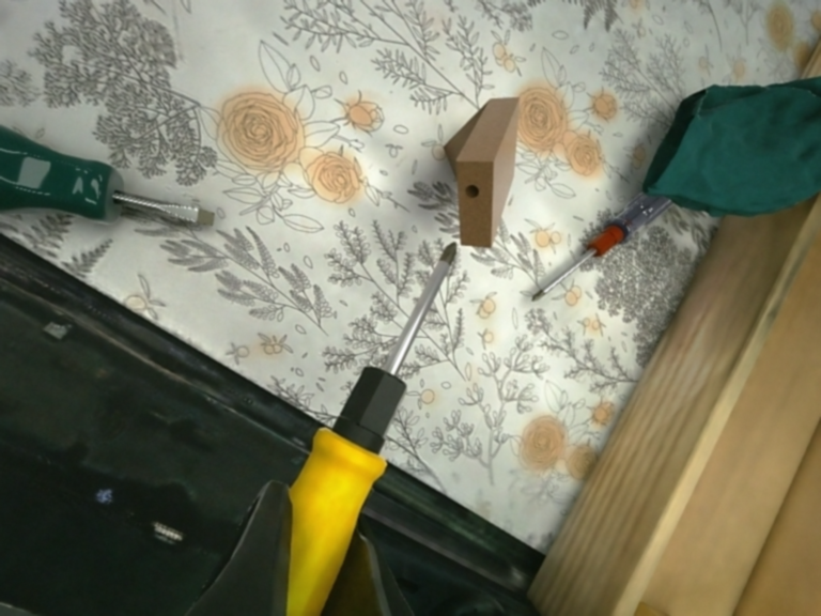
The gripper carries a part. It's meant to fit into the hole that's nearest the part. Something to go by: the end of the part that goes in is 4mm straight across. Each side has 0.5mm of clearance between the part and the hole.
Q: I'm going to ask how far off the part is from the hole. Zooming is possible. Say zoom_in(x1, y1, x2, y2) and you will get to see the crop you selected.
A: zoom_in(390, 180, 590, 380)
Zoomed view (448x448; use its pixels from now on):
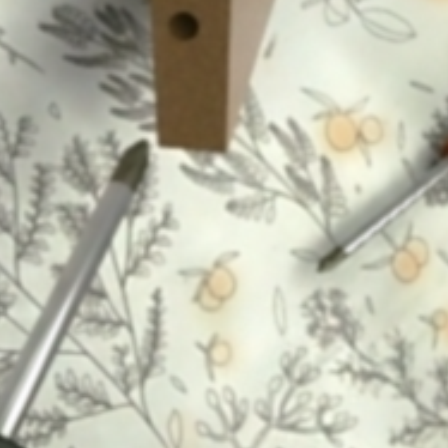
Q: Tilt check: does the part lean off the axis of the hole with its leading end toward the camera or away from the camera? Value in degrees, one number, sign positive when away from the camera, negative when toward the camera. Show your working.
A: If it were straight, the part would be seen about 40° from end-on
It's seen about 55° from end-on
Its tail end leans 55 - 40 = 15° away from the camera, so its leading end points toward the camera
So: -15
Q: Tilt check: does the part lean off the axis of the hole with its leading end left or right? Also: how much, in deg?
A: right, 3 degrees
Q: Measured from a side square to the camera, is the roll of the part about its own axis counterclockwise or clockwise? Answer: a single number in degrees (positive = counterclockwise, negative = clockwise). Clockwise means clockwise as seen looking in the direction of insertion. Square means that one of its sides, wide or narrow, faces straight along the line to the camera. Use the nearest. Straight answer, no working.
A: 24
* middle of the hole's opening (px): (183, 26)
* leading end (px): (145, 140)
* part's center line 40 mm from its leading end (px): (16, 397)
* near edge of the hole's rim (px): (189, 13)
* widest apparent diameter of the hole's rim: 31 px
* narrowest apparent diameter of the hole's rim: 28 px
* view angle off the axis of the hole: 32 degrees
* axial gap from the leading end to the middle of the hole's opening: 29.2 mm
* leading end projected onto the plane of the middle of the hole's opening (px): (191, 30)
